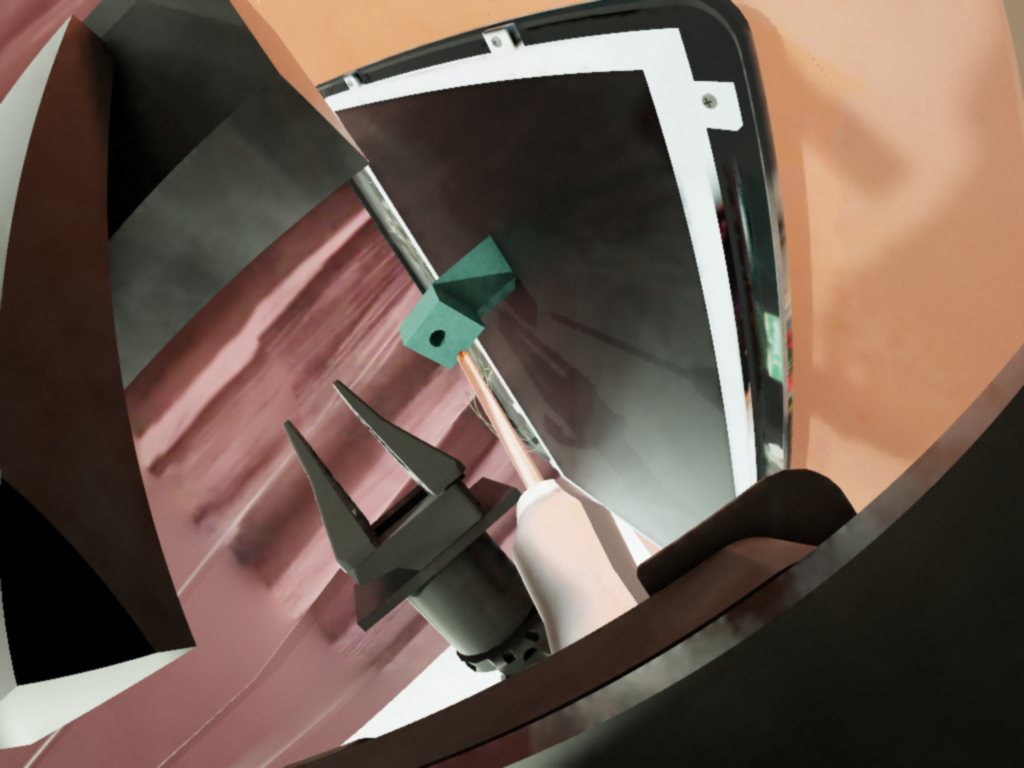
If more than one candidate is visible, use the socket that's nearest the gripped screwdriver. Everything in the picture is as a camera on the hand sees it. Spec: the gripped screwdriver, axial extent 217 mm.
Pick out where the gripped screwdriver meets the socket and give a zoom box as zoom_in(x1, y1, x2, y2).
zoom_in(390, 300, 490, 400)
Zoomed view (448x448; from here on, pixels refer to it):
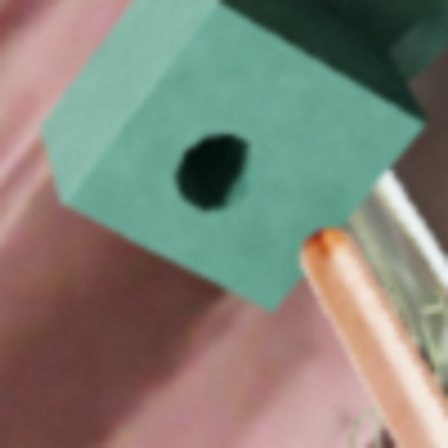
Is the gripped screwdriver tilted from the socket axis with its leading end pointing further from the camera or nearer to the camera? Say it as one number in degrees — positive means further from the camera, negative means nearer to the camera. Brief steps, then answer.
If it were straight, the gripped screwdriver would be seen about 35° from end-on
It's seen about 28° from end-on
Its rear end leans 35 - 28 = 7° nearer to the camera, so its leading end points further from the camera
So: 7
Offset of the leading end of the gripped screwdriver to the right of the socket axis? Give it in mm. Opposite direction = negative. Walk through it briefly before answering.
Leading end at [327, 253], socket at [217, 172]
Gap along the axis ≈ 21.7 mm
Pushed straight in, it lands at [281, 150]
Its miss has a component of 67.7 px to the right
Scale that way ≈ 9.02 px/mm
Offset = 67.7 / 9.02 = 7.5 mm
So: 7.5
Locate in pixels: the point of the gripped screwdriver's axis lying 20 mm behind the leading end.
[371, 342]
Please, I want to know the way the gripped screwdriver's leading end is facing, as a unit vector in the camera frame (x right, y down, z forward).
[-0.29, -0.47, 0.83]
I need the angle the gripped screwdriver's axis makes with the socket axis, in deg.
7
